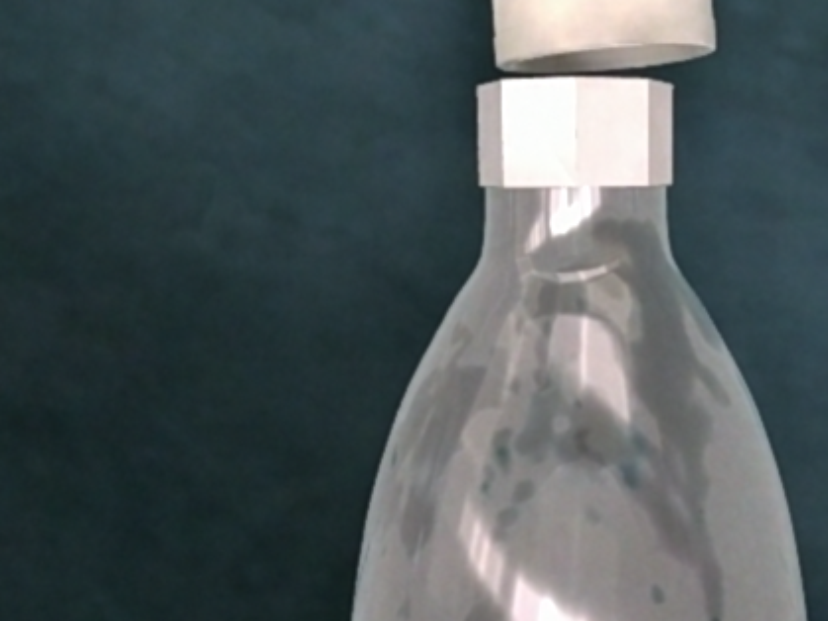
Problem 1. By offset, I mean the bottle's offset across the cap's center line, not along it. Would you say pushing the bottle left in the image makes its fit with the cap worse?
Yes
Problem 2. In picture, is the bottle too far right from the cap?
No
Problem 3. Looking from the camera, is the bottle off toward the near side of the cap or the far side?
Near side
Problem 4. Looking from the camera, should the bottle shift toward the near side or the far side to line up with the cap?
Far side
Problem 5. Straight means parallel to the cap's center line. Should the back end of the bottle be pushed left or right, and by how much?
Right, 4°
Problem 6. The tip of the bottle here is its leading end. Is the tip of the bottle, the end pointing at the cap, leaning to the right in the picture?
Yes
